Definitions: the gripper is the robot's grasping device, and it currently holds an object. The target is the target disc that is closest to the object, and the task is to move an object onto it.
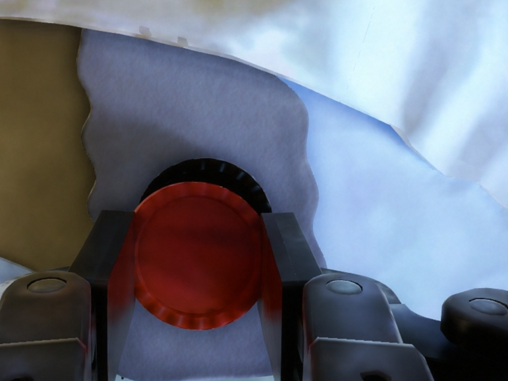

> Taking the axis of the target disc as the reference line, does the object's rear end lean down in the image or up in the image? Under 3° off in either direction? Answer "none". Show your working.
Leading end at (193,252)
10 mm back along its center line: (193,260)
If it were straight, that would be at (193,264)
The difference has a component of 4.2 px up in the image
At about 4.85 px/mm, that's 4.2 / 4.85 = 0.9 mm
Its rear end leans asin(0.9 / 10) = 5° that way, so its leading end points down in the image
=> up

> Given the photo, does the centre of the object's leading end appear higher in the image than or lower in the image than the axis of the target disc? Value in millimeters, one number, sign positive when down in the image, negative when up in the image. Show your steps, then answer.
Leading end at (193,252), target disc at (204,227)
Gap along the axis ≈ 3.9 mm
Pushed straight on, it lands at (194,248)
Its miss has a component of 20.9 px down in the image
Scale that way ≈ 4.38 px/mm
Offset = 20.9 / 4.38 = 4.8 mm
=> 4.8
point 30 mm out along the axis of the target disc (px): (205,261)
